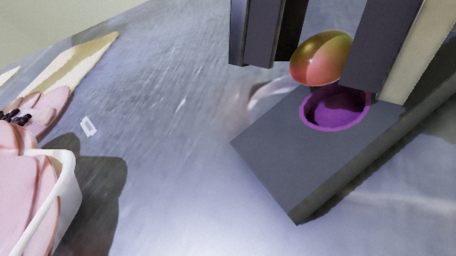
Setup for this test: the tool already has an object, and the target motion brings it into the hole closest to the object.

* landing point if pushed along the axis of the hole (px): (326, 103)
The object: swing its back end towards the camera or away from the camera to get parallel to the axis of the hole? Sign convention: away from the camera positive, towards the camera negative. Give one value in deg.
-3
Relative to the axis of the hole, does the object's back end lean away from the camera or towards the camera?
away
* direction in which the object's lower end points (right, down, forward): [0.38, 0.59, 0.71]
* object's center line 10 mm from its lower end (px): (320, 36)
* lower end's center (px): (322, 66)
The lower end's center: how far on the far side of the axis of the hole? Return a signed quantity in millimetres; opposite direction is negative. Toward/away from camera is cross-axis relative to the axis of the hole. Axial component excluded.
0.6
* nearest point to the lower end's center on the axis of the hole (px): (330, 65)
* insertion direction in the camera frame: [0.42, 0.55, 0.72]
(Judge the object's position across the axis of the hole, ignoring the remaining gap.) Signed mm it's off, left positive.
2.2 mm
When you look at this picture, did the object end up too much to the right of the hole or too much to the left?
left
